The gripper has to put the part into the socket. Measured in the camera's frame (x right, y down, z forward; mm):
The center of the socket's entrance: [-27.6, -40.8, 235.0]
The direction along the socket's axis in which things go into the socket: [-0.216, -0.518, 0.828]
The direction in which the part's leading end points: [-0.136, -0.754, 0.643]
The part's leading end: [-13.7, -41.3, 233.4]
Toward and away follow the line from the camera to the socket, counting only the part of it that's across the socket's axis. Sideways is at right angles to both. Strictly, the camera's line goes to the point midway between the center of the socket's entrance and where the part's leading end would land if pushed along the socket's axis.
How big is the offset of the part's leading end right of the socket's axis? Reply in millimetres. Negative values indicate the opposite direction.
13.0
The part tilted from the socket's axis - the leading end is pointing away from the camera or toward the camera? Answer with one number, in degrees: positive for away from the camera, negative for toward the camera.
-15
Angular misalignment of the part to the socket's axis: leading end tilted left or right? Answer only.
Right
